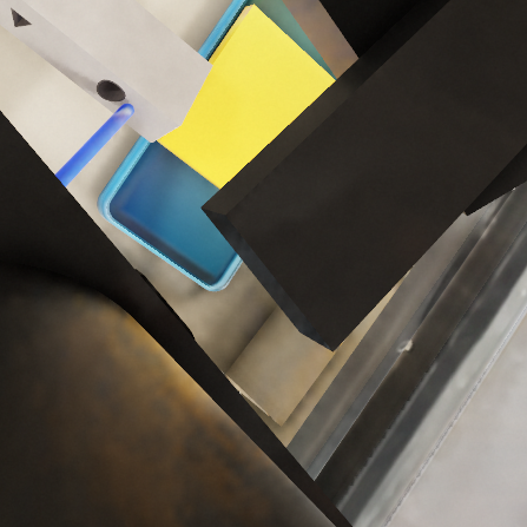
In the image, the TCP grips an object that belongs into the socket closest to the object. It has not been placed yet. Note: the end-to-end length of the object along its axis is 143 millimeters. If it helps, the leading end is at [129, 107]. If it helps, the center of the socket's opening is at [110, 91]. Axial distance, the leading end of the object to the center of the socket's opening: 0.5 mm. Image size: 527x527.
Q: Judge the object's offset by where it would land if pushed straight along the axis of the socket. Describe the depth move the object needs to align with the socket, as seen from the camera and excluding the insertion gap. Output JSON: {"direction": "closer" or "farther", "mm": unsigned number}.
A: {"direction": "closer", "mm": 1.3}

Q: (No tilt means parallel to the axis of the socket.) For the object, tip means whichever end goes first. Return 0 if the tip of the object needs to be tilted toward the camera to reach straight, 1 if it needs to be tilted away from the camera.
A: 0

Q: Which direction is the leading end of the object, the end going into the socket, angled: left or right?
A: right

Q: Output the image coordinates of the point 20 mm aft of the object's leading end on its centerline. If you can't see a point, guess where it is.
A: [102, 135]

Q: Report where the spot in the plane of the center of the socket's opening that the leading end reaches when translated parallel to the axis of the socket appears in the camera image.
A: [129, 106]

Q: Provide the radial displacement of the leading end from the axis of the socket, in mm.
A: 9.8 mm
